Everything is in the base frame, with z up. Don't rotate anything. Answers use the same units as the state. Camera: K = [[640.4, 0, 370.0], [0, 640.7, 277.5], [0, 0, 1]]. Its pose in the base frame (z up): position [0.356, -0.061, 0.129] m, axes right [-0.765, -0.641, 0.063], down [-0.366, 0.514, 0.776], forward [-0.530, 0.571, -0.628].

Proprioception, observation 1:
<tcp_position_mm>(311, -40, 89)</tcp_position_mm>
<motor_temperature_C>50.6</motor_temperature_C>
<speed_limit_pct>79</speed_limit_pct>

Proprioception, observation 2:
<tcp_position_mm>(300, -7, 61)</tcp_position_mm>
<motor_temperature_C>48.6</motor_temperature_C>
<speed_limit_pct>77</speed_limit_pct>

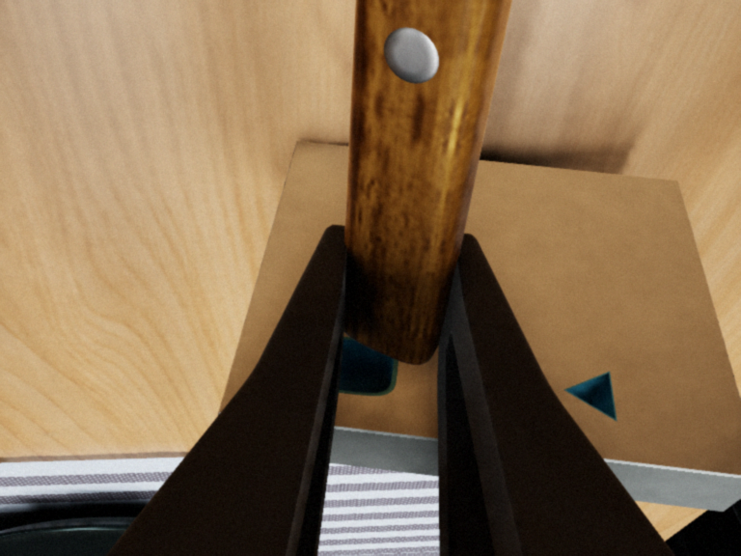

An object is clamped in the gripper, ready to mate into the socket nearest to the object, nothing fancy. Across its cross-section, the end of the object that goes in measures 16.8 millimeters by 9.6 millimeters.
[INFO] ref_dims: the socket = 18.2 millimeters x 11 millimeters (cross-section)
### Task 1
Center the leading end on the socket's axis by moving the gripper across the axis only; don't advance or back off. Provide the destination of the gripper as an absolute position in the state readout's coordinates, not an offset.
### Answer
(306, -2, 59)
